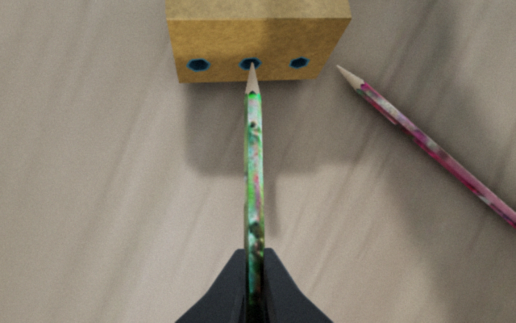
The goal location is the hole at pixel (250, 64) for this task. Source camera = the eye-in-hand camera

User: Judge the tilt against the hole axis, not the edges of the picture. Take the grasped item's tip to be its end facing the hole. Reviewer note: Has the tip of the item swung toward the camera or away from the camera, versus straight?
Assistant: The tip has swung 9° away from the camera.

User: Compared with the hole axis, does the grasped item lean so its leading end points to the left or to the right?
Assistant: right

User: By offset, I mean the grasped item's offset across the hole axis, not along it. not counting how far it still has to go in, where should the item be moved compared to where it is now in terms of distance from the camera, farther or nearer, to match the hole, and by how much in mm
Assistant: farther, 9.2 mm

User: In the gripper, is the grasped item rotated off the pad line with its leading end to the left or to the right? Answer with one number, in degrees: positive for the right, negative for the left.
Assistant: 0

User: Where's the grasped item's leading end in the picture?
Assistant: (252, 63)

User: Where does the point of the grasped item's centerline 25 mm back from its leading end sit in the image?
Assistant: (252, 108)

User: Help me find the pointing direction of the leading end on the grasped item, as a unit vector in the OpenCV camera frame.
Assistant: [-0.02, -0.92, 0.40]

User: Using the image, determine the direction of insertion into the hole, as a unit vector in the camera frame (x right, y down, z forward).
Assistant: [-0.11, -0.96, 0.26]

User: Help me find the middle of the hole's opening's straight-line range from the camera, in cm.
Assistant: 16.8 cm

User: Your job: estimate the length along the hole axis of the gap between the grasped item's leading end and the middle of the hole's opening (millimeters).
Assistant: 5.3

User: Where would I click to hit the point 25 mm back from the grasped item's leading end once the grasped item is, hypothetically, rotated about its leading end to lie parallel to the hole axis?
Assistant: (258, 112)

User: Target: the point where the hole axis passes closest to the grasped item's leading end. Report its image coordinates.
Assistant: (251, 73)
